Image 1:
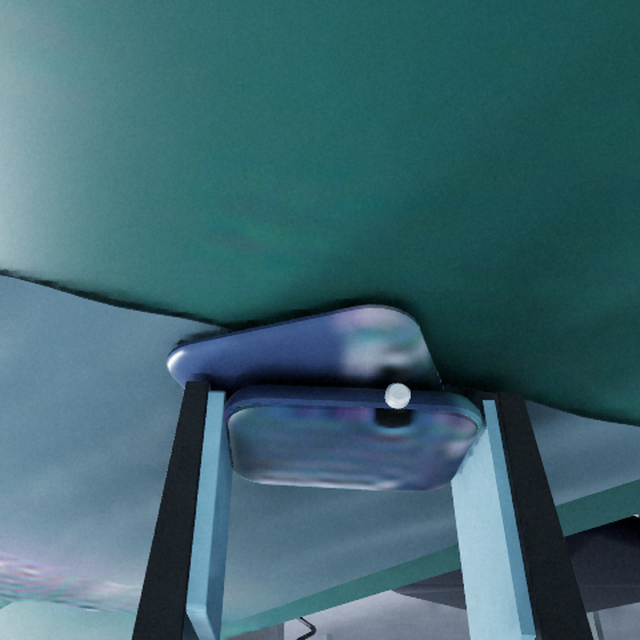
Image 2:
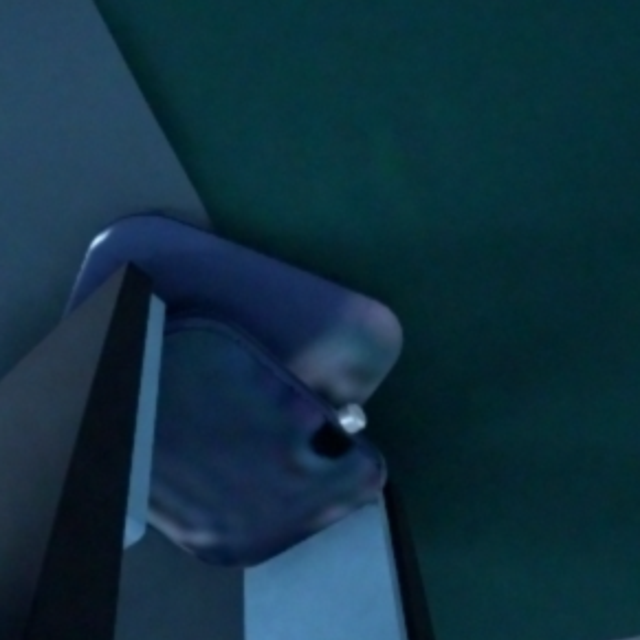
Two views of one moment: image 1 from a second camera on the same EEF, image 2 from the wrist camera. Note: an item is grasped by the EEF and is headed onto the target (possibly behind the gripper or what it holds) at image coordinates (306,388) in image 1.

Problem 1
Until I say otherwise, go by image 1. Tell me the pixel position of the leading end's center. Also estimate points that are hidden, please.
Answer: (345, 424)

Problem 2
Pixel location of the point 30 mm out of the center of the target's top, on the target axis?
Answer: (305, 548)

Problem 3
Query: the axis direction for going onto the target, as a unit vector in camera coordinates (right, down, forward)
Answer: [0.07, -0.81, 0.58]

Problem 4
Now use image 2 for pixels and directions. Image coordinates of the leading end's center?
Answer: (224, 437)

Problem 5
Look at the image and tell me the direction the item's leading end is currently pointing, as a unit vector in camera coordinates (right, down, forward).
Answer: [0.02, -0.72, 0.69]

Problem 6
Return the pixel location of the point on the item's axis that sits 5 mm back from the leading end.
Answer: (224, 461)

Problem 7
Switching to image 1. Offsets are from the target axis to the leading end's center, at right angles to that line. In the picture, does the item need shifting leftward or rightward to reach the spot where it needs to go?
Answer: It needs shifting leftward.

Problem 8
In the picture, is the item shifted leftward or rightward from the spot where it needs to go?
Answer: It's shifted rightward.

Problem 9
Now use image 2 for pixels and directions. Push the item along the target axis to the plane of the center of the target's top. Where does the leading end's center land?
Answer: (224, 418)

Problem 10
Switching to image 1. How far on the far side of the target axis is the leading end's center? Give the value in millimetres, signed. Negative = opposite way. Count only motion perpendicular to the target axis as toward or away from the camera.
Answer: 6.6

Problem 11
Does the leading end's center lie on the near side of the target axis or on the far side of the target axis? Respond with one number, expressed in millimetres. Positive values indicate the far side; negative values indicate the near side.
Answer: 6.6

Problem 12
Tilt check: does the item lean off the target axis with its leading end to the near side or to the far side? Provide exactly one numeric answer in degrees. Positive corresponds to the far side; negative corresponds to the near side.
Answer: -1

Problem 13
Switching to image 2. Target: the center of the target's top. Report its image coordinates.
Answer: (218, 368)

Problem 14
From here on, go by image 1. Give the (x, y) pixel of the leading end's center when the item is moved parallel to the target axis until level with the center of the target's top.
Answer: (344, 405)

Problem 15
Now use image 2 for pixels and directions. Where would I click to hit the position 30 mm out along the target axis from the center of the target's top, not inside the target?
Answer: (219, 533)

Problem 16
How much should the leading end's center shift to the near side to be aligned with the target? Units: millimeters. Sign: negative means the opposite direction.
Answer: 9.7

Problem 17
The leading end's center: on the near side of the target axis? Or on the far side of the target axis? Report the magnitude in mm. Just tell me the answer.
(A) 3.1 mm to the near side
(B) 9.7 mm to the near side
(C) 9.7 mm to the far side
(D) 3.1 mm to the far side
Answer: C
